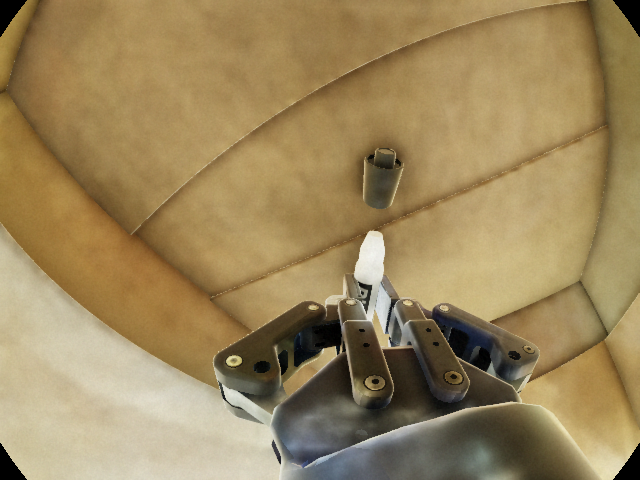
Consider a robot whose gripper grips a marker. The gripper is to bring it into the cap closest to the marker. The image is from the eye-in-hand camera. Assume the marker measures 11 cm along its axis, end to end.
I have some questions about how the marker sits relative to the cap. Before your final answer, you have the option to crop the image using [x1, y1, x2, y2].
[300, 170, 470, 340]
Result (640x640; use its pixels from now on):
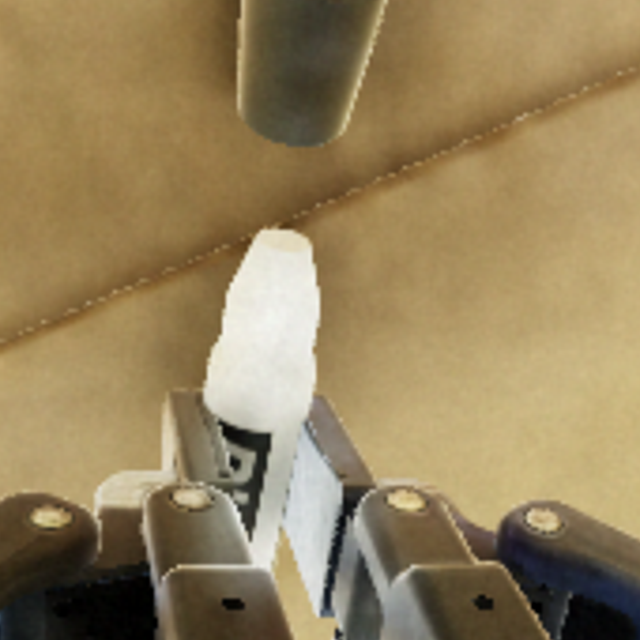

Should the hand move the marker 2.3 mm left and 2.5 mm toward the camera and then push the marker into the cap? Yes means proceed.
No. That move goes the wrong way. Tilt the marker's rear end 3.2° left and 14.9° away from the camera, pivoting on its leading end. Move the marker 2.3 mm left and 2.5 mm away from the camera. Then guide it straight in.

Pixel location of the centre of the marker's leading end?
(283, 240)

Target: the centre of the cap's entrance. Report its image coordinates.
(291, 114)

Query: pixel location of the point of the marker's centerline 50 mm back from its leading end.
(238, 502)

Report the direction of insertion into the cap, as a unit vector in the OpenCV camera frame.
[0.03, -0.75, -0.66]

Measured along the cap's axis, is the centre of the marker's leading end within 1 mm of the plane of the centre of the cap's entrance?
no

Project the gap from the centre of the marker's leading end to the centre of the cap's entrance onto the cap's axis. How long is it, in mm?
20.0 mm

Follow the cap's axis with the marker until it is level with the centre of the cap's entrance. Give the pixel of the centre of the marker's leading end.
(306, 127)

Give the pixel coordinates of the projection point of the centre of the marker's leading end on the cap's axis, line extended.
(270, 226)
